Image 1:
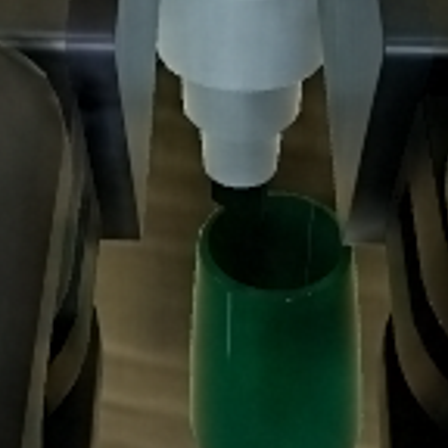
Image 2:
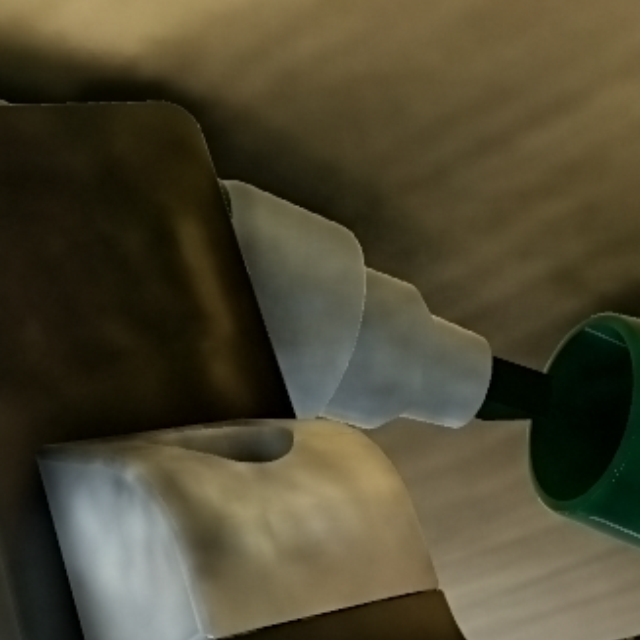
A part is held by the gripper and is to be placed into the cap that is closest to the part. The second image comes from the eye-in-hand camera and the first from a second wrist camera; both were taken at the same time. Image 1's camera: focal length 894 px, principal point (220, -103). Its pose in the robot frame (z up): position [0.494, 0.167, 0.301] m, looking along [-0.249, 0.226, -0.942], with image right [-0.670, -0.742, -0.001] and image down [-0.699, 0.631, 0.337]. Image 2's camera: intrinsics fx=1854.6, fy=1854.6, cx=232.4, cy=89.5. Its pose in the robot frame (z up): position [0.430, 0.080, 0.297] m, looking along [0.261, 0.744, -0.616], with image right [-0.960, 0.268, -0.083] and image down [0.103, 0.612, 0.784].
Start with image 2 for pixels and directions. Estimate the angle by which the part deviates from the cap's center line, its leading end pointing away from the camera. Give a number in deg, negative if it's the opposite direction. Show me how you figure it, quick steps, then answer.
Leading end at (539, 400)
20 mm back along its center line: (309, 325)
If it were straight, that would be at (306, 325)
The difference has a component of 2.9 px nearer to the camera
At about 4.99 px/mm, that's 2.9 / 4.99 = 0.6 mm
Its back end leans asin(0.6 / 20) = 2° that way, so its leading end points further from the camera
Answer: 2

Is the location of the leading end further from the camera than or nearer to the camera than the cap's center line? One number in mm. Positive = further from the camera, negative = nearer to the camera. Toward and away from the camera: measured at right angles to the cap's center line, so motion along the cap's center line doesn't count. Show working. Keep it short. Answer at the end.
Image 2: leading end at (539, 400), cap at (580, 411)
Image 1: leading end at (249, 214), cap at (275, 239)
Let g be the gap along the axis, d the offset away from image 2's camera, and s the offset downward in image 2
s ≈ 0.2 mm
In image 2 it looks 3.1 mm out along the axis: 0.87 g + 0.5 d = 3.1
In image 1 it looks -2.6 mm across the axis (right is positive): -0.86 d - 0.51 s = -2.6
Solving: g = 1.9 mm, d = 2.9 mm
Answer: 2.9
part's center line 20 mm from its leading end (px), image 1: (252, 40)
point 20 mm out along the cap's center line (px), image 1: (275, 64)
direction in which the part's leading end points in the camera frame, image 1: [-0.01, 0.94, 0.35]
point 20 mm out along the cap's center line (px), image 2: (345, 334)
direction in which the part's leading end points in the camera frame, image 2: [0.89, 0.33, 0.32]
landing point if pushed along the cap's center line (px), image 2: (560, 407)
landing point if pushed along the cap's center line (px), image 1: (249, 230)
